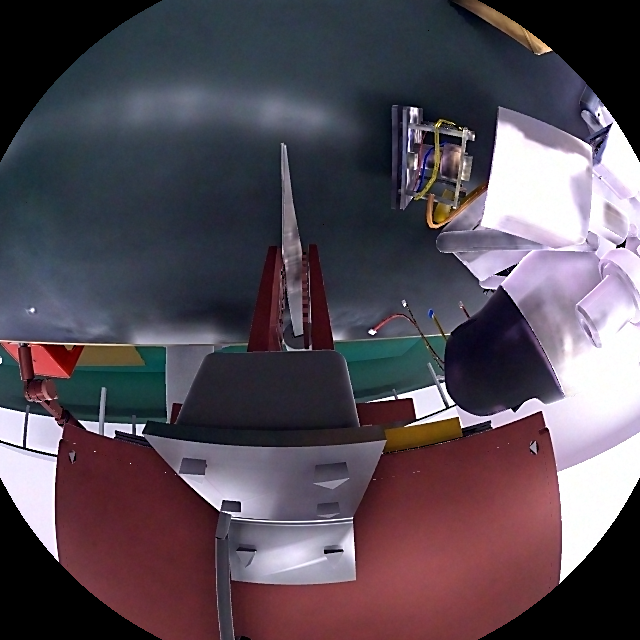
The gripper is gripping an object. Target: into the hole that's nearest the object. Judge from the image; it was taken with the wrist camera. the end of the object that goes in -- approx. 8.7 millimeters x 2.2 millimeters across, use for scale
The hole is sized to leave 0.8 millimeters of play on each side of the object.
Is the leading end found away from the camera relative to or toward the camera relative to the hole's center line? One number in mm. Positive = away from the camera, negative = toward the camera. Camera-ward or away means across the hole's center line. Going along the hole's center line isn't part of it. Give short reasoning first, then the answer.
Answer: Leading end at (300, 333), hole at (299, 334)
Gap along the axis ≈ 1.5 mm
Pushed straight in, it lands at (300, 334)
Its miss has a component of 0.3 px toward the camera
Scale that way ≈ 1.24 px/mm
Offset = 0.3 / 1.24 = 0.2 mm
So: -0.2
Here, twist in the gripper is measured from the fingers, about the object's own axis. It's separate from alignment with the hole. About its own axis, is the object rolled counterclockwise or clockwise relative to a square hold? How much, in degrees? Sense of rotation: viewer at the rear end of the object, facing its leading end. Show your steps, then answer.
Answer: Across its leading end, its midline runs from (294, 335) to (306, 331)
Square in the fingers, that would run from (294, 333) to (306, 333)
So it's rolled about 19° counterclockwise
So: Counterclockwise, 19 degrees
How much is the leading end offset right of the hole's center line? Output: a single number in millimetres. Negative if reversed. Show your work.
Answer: Leading end at (300, 333), hole at (299, 334)
Gap along the axis ≈ 1.5 mm
Pushed straight in, it lands at (300, 334)
Its miss has a component of 0.8 px right
Scale that way ≈ 1.43 px/mm
Offset = 0.8 / 1.43 = 0.6 mm
So: 0.6
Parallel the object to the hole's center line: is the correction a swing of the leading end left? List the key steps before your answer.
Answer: Leading end at (300, 333)
50 mm back along its center line: (296, 288)
If it were straight, that would be at (289, 285)
The difference has a component of 6.2 px right
At about 1.92 px/mm, that's 6.2 / 1.92 = 3.2 mm
Its rear end leans asin(3.2 / 50) = 4° that way, so its leading end points left
So: No
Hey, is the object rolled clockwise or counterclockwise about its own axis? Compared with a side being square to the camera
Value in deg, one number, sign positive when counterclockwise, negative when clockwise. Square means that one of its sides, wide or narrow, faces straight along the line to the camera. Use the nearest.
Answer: 15
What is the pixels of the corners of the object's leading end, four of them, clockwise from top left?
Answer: (294, 334), (305, 330), (306, 332), (295, 336)
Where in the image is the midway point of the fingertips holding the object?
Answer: (293, 263)
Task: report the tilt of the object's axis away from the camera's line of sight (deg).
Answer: 28 degrees
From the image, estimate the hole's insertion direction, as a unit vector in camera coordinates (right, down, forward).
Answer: [0.05, 0.54, 0.84]
